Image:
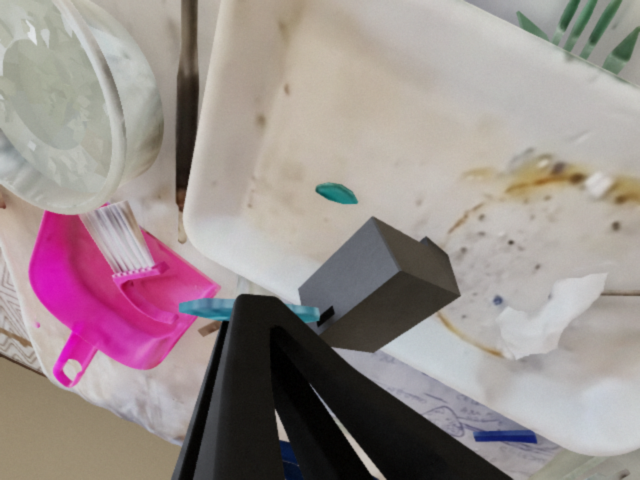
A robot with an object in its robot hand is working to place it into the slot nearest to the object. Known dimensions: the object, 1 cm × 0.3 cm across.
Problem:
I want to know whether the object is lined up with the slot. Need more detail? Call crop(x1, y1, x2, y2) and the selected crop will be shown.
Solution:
crop(270, 270, 370, 370)
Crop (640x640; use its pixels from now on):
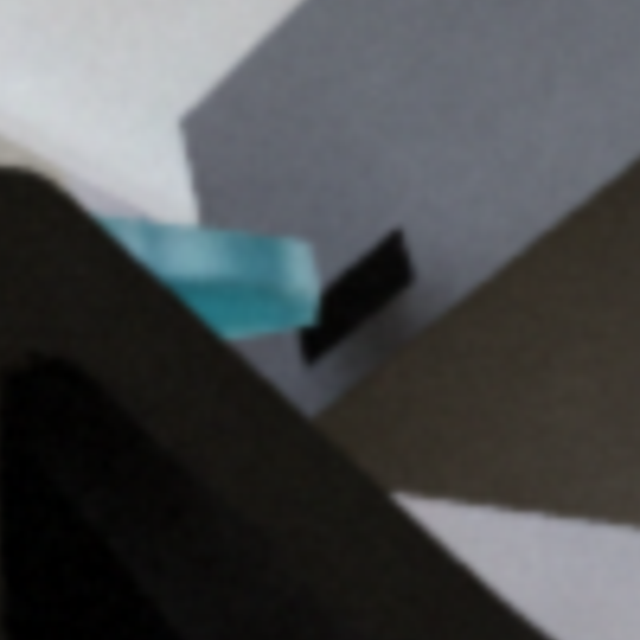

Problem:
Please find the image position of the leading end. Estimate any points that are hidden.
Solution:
(315, 296)

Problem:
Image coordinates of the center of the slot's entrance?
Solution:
(352, 298)

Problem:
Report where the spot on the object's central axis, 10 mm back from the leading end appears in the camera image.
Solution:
(182, 286)

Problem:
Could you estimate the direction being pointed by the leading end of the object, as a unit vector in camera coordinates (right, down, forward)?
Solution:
[0.77, 0.22, 0.60]

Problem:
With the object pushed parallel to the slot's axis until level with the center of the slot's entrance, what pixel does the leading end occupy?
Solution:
(352, 304)

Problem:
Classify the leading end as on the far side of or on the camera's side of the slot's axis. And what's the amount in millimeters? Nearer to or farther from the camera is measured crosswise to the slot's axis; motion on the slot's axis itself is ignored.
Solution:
0 mm

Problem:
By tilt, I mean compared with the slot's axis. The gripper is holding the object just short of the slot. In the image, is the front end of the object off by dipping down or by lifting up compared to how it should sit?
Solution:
up

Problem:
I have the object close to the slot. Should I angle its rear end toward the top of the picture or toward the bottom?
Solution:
Top
